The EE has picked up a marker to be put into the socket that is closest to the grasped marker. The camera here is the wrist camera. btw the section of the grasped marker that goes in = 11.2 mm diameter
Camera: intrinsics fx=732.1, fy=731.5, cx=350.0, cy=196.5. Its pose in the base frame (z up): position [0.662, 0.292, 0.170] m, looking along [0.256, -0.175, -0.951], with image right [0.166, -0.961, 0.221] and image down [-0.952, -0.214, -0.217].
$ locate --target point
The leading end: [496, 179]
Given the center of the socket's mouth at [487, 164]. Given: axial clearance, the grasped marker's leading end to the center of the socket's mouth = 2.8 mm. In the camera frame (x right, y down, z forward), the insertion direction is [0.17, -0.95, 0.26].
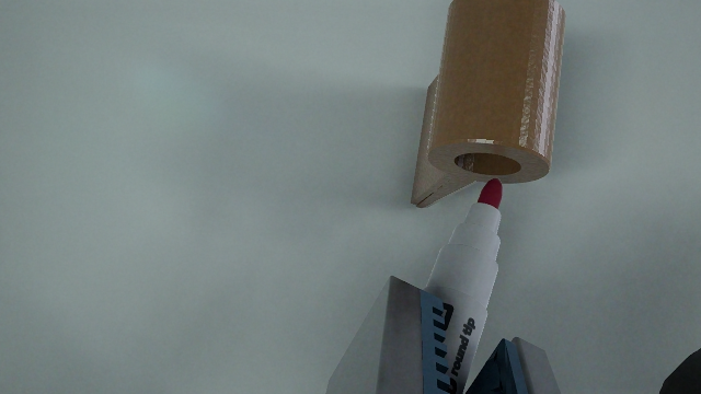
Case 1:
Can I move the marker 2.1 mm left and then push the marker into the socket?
Not yet. Tilt the marker's rear end 10 degrees right and 14 degrees farther from the camera, pivoting on its leading end. Then make that move, and guide it straight in.
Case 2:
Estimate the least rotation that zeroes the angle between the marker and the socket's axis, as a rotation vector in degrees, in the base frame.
[0, -9, 15]
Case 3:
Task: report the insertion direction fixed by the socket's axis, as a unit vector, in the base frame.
[1.00, 0.00, 0.00]
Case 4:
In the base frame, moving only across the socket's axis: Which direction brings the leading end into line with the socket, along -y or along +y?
+y
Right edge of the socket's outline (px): [521, 168]
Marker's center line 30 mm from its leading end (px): [448, 318]
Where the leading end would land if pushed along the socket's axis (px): [498, 165]
